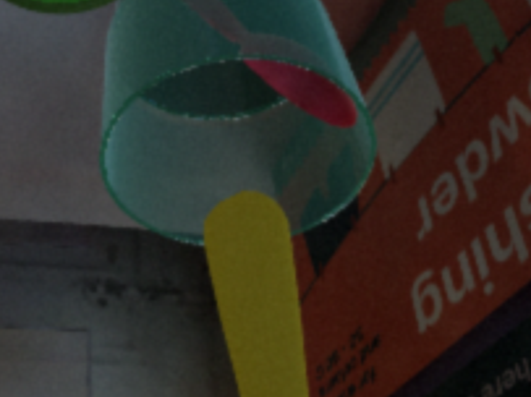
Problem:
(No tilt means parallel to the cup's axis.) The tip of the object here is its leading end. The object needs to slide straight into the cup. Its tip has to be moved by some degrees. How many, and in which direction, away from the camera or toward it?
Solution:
4 degrees, toward the camera.
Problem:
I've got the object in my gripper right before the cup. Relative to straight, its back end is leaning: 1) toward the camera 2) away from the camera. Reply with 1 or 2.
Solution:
1
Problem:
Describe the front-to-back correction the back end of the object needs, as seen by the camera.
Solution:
Leaning away from the camera
